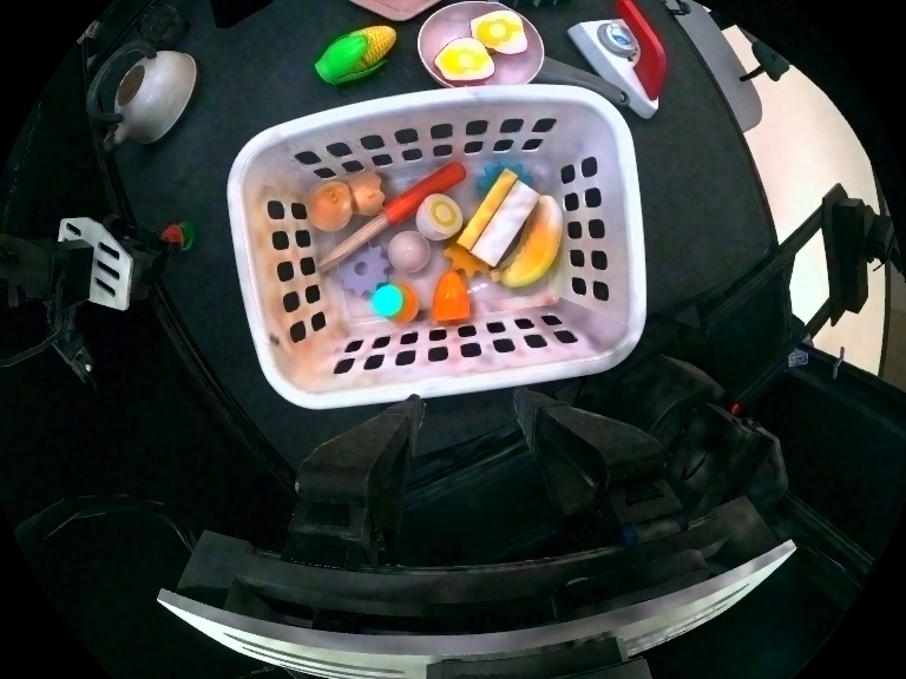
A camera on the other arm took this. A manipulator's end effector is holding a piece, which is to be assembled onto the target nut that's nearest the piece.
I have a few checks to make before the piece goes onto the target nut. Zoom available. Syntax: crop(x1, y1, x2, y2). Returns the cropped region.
crop(110, 170, 230, 290)
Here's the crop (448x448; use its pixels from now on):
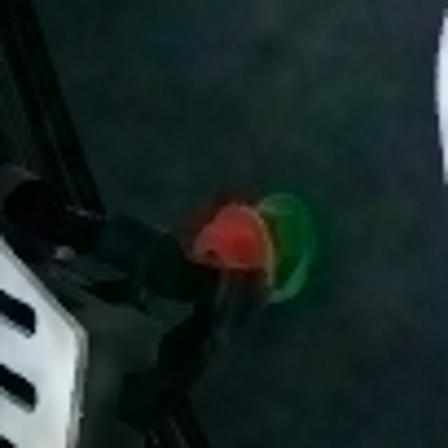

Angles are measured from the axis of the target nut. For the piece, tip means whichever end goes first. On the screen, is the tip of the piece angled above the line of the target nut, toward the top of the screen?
Yes

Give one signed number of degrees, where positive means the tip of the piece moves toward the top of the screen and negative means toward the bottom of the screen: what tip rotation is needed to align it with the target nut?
-11.5

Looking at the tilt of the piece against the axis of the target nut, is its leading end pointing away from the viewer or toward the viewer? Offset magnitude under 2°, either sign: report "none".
toward

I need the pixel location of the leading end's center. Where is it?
(242, 259)

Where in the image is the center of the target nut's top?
(253, 249)

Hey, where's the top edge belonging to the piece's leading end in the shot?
(236, 203)

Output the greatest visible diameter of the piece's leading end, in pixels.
112

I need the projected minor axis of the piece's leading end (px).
66

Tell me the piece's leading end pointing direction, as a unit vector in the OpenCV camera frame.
[0.08, -0.46, 0.88]

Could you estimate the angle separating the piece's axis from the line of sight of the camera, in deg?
51.6

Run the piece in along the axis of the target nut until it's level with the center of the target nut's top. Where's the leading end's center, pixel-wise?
(255, 258)

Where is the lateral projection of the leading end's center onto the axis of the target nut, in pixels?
(240, 250)
